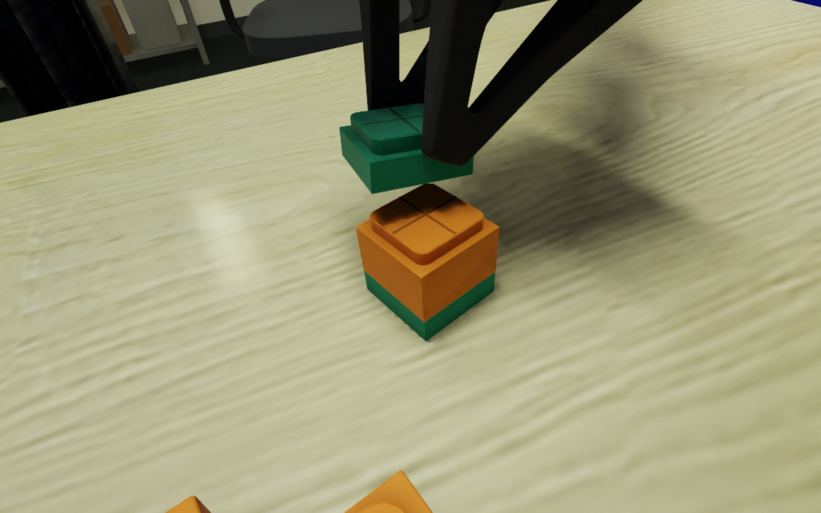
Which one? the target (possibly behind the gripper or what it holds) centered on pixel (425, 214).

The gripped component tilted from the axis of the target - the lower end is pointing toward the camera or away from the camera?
toward
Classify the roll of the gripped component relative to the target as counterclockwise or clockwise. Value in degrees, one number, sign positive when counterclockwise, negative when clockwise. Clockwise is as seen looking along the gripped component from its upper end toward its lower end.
-18
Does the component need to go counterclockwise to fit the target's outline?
Yes
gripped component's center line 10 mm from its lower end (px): [403, 133]
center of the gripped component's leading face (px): [404, 164]
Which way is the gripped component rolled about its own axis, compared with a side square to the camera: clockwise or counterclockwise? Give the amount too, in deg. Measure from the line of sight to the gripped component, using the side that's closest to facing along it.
counterclockwise, 21°
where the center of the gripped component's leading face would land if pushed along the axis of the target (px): [406, 188]
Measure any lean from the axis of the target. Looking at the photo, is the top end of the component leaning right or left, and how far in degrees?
Right, 3°
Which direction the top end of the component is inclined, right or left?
It is inclined to the right.
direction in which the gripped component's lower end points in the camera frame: [0.02, 0.83, 0.56]
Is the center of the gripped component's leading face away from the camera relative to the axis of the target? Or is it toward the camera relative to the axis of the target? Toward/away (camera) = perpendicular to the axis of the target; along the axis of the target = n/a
away
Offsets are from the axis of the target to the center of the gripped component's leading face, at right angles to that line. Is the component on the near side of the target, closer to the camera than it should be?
No
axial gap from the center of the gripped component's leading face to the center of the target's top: 9.0 mm
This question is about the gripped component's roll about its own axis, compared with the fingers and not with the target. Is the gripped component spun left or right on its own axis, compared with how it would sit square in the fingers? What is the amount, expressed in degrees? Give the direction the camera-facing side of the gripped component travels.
left, 8°
